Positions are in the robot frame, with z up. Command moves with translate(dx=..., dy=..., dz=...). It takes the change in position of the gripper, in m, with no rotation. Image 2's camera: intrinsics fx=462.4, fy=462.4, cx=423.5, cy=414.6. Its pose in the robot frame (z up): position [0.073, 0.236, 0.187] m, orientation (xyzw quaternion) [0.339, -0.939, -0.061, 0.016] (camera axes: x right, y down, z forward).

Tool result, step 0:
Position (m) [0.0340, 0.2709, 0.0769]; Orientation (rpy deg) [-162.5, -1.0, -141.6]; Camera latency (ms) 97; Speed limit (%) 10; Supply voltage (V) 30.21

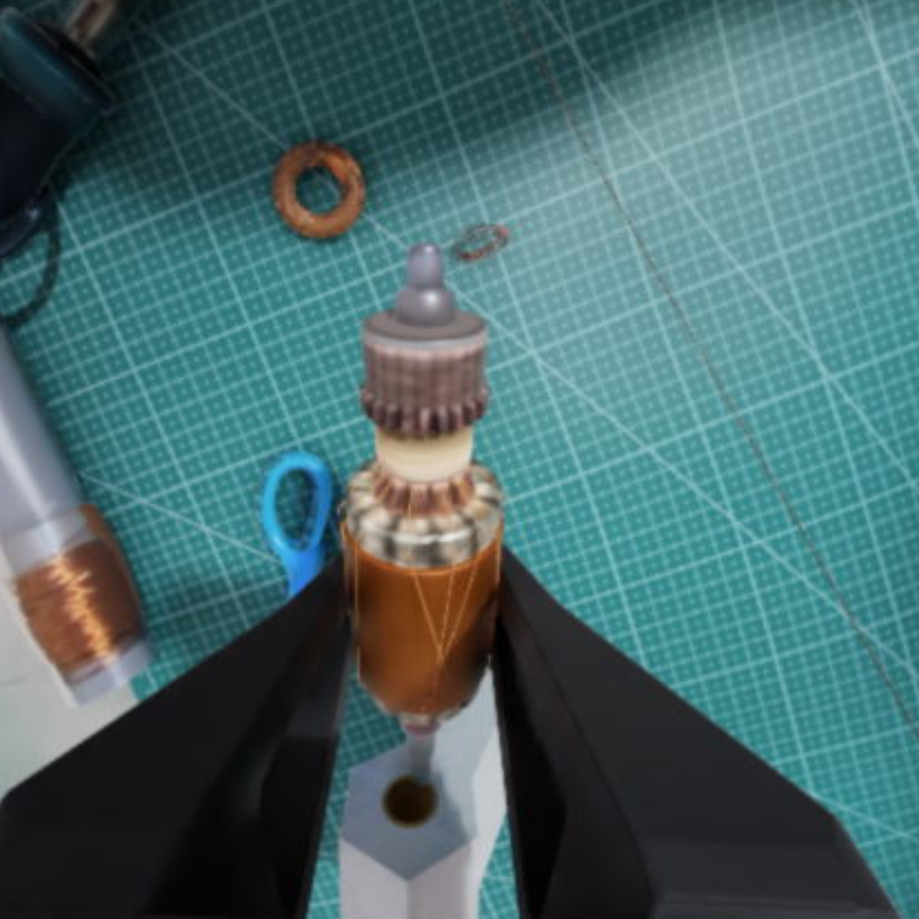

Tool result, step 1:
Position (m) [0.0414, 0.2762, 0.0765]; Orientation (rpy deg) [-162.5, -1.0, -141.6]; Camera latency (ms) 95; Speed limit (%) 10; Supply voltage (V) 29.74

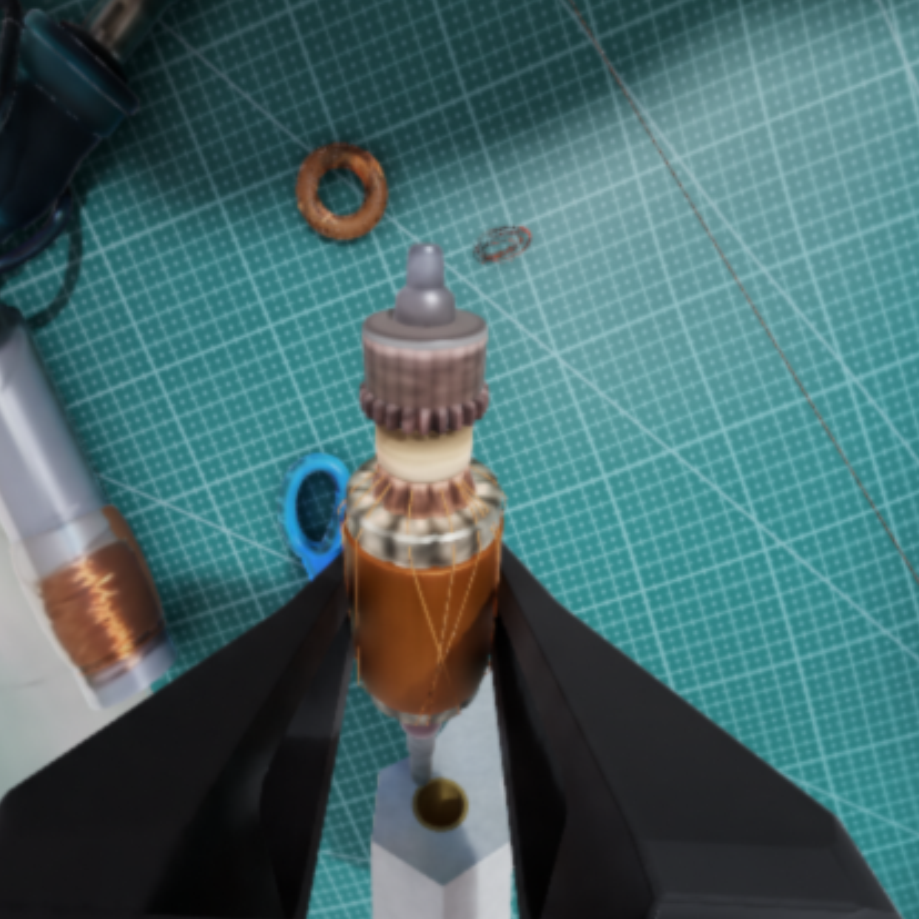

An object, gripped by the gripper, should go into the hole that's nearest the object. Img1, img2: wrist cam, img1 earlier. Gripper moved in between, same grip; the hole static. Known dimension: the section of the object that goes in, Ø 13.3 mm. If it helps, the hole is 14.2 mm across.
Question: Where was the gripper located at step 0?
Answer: [0.0340, 0.2709, 0.0769]
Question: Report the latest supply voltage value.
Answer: 29.74 V
